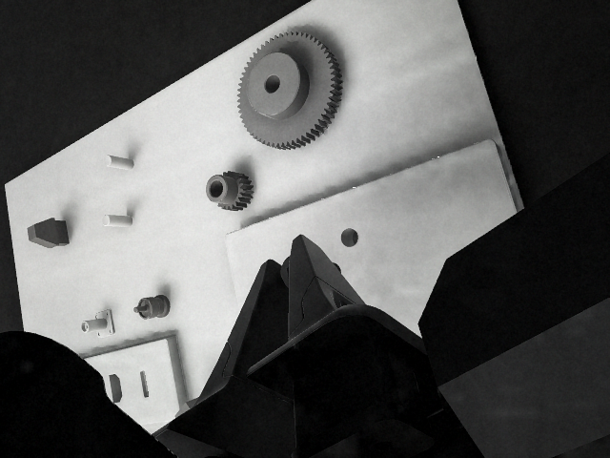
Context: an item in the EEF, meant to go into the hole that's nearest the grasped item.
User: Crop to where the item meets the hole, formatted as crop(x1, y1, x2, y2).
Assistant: crop(300, 210, 420, 330)
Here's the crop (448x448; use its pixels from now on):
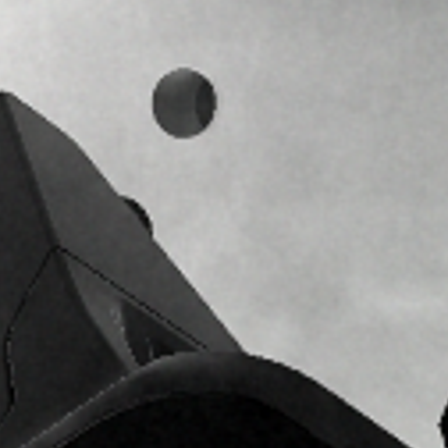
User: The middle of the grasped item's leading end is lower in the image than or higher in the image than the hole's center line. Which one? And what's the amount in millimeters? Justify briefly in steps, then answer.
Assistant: Leading end at (119, 233), hole at (183, 102)
Gap along the axis ≈ 41.4 mm
Pushed straight in, it lands at (262, 217)
Its miss has a component of 116.8 px down in the image
Scale that way ≈ 7.75 px/mm
Offset = 116.8 / 7.75 = 15.1 mm
Answer: 15.1 mm lower
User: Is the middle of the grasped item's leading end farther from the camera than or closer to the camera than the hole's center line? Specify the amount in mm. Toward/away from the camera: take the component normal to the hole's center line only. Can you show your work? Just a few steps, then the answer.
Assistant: Leading end at (119, 233), hole at (183, 102)
Gap along the axis ≈ 41.4 mm
Pushed straight in, it lands at (262, 217)
Its miss has a component of 74.8 px closer to the camera
Scale that way ≈ 7.17 px/mm
Offset = 74.8 / 7.17 = 10.4 mm
Answer: 10.4 mm closer
